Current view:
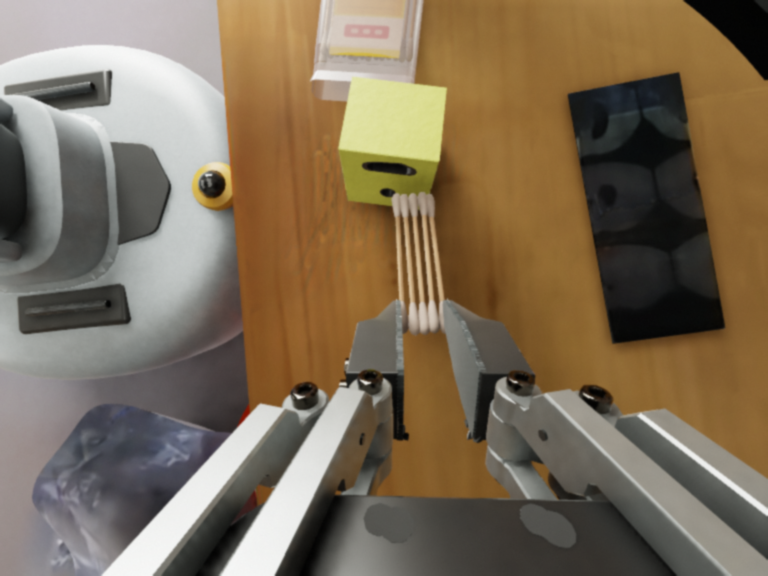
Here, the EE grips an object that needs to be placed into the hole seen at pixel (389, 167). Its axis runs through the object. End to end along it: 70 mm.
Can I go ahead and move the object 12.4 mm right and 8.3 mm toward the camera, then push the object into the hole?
Not yet. That move goes the wrong way. Swing the object's tail end 9 deg left and 9 deg away from the camera, pivoting on its leading end. Shift the object 12.4 mm left and 8.3 mm toward the camera. Then guide it straight in.
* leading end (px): (412, 193)
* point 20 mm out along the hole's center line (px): (383, 206)
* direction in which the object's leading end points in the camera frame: [-0.03, -0.92, 0.39]
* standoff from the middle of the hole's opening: 6.6 mm
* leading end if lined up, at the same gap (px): (387, 180)
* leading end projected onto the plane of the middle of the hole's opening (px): (413, 181)
